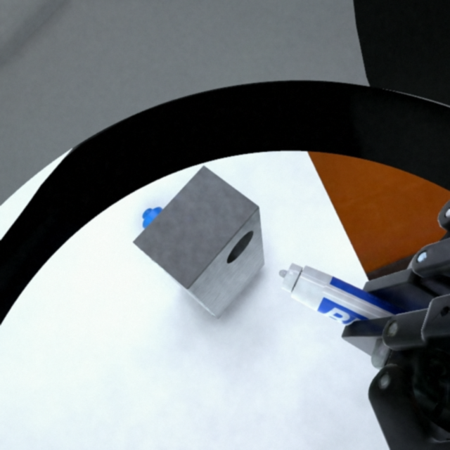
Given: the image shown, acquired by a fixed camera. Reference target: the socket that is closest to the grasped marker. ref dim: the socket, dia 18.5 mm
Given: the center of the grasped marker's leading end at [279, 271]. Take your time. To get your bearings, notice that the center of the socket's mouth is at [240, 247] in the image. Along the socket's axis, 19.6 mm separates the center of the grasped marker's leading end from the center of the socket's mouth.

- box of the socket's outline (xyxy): [226, 230, 253, 263]
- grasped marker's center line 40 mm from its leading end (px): [363, 312]
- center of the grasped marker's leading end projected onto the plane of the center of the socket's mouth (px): [246, 245]
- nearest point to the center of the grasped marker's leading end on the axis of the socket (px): [274, 274]

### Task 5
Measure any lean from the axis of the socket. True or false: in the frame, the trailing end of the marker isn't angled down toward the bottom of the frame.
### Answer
True

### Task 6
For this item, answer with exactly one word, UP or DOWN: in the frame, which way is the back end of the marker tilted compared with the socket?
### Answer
UP

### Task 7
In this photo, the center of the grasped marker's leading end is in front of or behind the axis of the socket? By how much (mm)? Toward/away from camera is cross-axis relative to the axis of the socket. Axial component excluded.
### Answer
behind, 7.4 mm

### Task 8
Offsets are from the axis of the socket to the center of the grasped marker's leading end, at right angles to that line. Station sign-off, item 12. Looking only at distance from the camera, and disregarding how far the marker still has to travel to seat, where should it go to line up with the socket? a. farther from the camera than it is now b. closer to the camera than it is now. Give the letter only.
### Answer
b

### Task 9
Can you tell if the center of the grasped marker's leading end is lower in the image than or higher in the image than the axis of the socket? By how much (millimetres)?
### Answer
higher, 2.3 mm

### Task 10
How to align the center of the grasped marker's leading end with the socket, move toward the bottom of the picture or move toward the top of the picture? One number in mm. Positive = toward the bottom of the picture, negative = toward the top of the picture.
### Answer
2.3
